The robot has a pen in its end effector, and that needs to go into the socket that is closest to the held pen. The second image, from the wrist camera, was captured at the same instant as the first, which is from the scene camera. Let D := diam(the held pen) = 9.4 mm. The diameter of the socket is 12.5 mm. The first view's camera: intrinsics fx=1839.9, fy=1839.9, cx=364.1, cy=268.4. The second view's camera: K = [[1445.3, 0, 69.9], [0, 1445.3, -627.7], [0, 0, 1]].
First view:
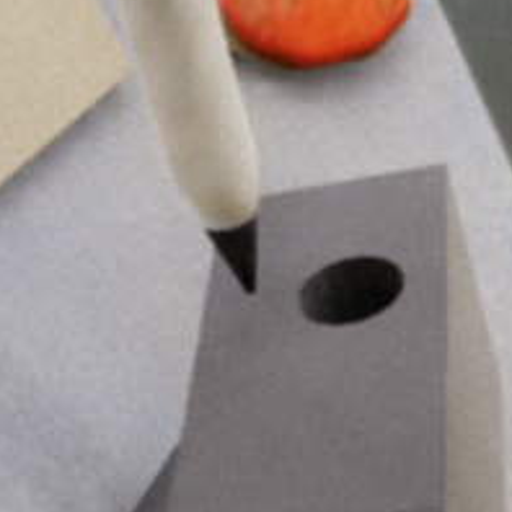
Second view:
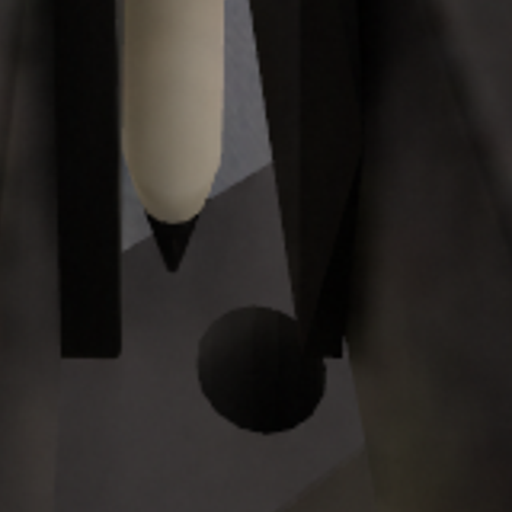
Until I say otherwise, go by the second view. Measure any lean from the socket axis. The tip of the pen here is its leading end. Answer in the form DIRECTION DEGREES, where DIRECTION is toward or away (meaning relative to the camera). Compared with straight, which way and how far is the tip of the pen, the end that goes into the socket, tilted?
away 3.3

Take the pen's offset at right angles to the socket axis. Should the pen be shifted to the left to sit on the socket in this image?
No

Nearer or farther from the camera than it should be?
farther
